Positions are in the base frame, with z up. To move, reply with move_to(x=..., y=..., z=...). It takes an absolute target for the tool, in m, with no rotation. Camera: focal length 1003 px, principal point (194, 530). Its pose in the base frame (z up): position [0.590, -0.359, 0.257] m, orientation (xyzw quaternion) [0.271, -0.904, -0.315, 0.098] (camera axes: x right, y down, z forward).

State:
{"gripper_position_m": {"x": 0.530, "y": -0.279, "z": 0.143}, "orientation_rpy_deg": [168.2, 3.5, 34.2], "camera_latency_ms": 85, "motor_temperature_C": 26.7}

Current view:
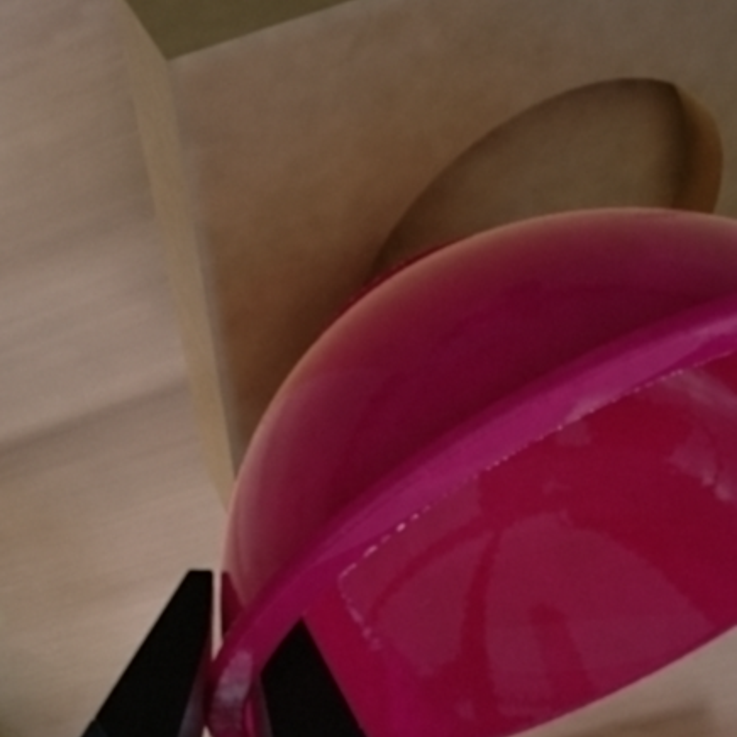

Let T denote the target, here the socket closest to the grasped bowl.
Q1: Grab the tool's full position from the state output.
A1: {"x": 0.530, "y": -0.279, "z": 0.143}
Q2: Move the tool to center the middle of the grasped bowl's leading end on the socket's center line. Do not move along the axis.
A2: move_to(x=0.514, y=-0.296, z=0.136)
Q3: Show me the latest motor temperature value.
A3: 26.7 C
